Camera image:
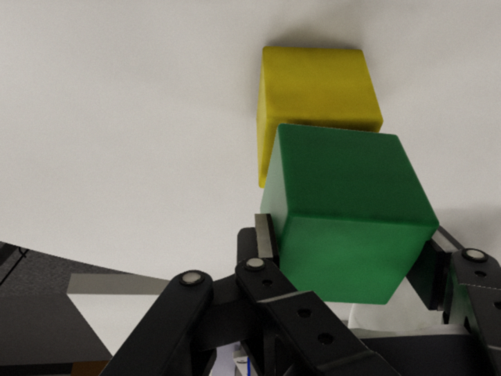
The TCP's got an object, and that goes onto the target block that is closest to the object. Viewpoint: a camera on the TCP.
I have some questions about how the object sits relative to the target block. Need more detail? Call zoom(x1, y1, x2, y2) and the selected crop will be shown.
zoom(180, 90, 450, 360)
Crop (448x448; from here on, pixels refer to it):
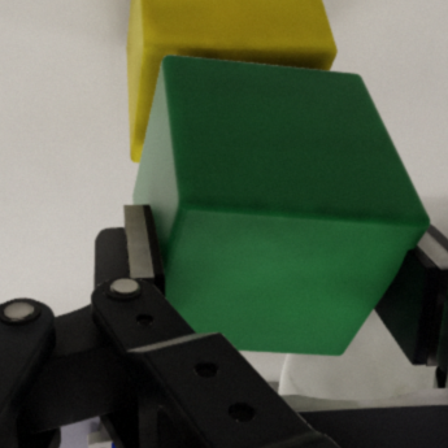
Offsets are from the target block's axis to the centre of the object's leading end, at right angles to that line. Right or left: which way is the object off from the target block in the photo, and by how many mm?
Right, 2.4 mm
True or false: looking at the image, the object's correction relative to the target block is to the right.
False
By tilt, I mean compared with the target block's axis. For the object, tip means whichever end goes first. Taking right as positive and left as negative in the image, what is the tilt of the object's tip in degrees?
-3°
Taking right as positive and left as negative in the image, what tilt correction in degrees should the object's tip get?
3°
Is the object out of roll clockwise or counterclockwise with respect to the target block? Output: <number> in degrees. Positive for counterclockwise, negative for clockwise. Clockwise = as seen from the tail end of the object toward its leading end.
-5
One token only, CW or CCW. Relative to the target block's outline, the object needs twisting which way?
CCW
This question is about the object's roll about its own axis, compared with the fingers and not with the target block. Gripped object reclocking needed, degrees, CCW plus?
+9°
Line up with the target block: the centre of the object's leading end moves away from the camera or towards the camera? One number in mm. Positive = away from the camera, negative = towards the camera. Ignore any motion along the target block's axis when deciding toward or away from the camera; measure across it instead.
+0.6
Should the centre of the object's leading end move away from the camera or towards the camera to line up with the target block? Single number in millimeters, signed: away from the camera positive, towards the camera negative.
+0.6
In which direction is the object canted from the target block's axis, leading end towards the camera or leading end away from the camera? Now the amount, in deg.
away, 10 deg
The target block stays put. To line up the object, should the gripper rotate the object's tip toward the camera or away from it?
Rotate the tip 10° toward the camera.
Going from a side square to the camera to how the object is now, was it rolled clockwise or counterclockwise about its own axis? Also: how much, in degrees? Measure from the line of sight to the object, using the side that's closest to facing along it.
clockwise, 24 deg
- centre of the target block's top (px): (225, 114)
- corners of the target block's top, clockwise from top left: (143, 46), (341, 51), (289, 168), (130, 165)
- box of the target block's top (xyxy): [130, 46, 341, 168]
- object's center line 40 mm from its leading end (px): (265, 256)
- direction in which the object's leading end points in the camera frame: [-0.02, -0.68, 0.73]
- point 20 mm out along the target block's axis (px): (233, 173)
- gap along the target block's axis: 9.4 mm
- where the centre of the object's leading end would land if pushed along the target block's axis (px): (233, 111)
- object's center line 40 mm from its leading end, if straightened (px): (259, 273)
